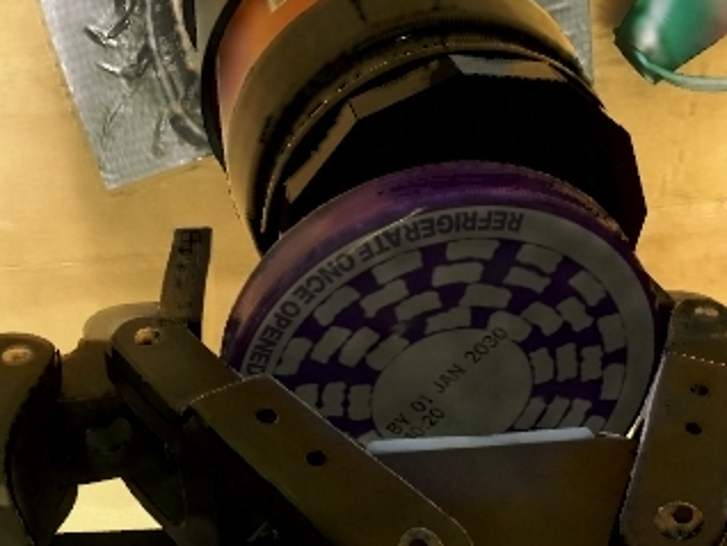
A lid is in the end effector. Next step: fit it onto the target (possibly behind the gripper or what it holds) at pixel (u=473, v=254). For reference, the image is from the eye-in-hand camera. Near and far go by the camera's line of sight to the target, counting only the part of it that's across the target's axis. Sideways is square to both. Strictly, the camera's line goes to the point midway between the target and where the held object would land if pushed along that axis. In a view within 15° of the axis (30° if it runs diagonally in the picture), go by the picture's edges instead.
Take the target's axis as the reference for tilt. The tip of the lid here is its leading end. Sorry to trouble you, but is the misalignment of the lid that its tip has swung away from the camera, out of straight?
Yes

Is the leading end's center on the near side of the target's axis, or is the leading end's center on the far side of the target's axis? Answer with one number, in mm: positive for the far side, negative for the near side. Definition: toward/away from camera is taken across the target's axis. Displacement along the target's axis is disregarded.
9.6

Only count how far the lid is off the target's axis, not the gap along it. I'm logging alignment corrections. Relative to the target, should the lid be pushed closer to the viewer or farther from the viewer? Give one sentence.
It should be pushed closer to the viewer.

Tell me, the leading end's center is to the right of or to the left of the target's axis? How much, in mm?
left, 11.2 mm

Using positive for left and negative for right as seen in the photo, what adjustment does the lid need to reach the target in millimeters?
-11.2 mm

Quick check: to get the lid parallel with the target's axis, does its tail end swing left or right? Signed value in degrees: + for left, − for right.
0

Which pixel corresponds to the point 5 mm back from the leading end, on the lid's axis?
(448, 383)

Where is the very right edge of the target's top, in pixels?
(642, 171)

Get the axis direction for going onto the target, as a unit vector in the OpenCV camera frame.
[-0.07, -0.47, 0.88]

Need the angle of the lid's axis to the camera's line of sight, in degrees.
39°

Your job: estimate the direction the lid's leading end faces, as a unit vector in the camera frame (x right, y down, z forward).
[-0.02, -0.39, 0.92]

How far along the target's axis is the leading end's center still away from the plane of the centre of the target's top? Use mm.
9.0 mm

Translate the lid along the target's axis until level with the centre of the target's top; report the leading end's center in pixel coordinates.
(427, 326)
